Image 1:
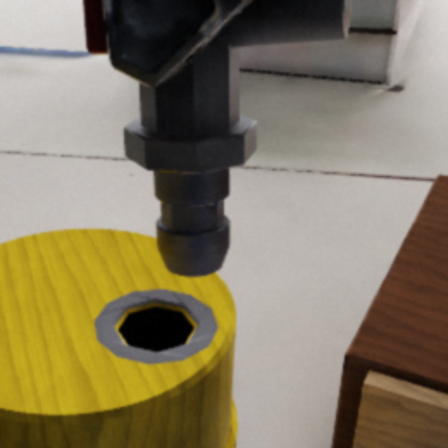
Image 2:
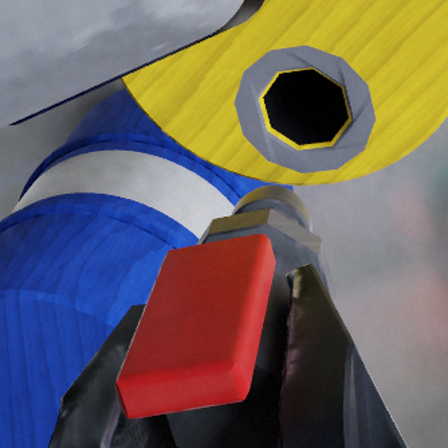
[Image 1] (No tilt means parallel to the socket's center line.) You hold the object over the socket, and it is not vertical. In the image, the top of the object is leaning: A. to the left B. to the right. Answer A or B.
A
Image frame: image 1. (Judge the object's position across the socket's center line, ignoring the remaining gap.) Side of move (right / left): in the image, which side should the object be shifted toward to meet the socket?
Left
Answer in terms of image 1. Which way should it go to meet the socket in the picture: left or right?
Left
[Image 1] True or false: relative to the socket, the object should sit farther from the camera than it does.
True
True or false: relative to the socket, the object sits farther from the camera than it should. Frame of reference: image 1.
False
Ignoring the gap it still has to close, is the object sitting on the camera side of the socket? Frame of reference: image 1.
Yes
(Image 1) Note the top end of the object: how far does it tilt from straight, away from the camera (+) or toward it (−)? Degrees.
9°
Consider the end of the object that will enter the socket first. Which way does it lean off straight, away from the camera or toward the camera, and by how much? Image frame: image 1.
Toward the camera, 9°
